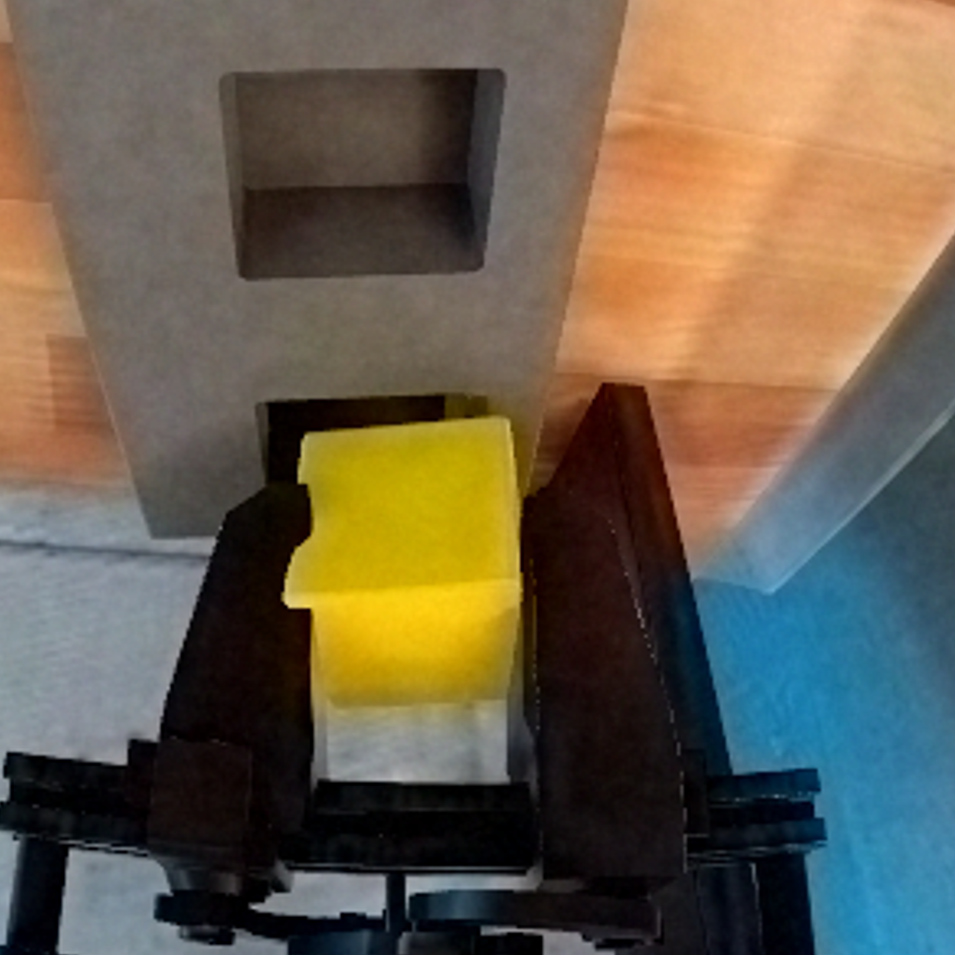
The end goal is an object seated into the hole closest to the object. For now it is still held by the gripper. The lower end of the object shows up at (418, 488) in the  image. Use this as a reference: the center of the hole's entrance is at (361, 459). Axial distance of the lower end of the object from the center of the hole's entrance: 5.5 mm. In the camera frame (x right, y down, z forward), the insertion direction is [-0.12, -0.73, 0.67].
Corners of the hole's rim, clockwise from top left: (253, 401), (468, 392), (454, 507), (270, 516)
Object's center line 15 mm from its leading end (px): (417, 572)
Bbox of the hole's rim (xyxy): [253, 392, 468, 516]
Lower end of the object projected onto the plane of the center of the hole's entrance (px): (415, 457)
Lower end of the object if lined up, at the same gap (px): (364, 490)
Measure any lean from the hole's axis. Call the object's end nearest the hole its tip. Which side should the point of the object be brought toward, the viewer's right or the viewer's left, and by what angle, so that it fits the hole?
The viewer's left, 5.8°
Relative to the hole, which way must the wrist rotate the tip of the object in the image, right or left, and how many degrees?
Left, 5.8 degrees
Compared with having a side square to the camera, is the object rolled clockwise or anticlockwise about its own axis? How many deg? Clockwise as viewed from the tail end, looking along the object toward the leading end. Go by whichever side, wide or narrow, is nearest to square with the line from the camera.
9.0° anticlockwise
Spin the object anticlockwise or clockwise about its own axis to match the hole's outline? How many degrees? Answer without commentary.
10.2° clockwise
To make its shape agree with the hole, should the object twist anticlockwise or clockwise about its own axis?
Clockwise
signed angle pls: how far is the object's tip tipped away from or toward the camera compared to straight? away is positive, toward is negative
+7.4°
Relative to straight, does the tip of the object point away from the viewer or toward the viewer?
away
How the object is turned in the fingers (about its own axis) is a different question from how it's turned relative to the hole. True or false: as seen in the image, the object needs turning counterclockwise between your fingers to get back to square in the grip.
False
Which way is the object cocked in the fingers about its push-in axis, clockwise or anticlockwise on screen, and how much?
anticlockwise, 8.8°
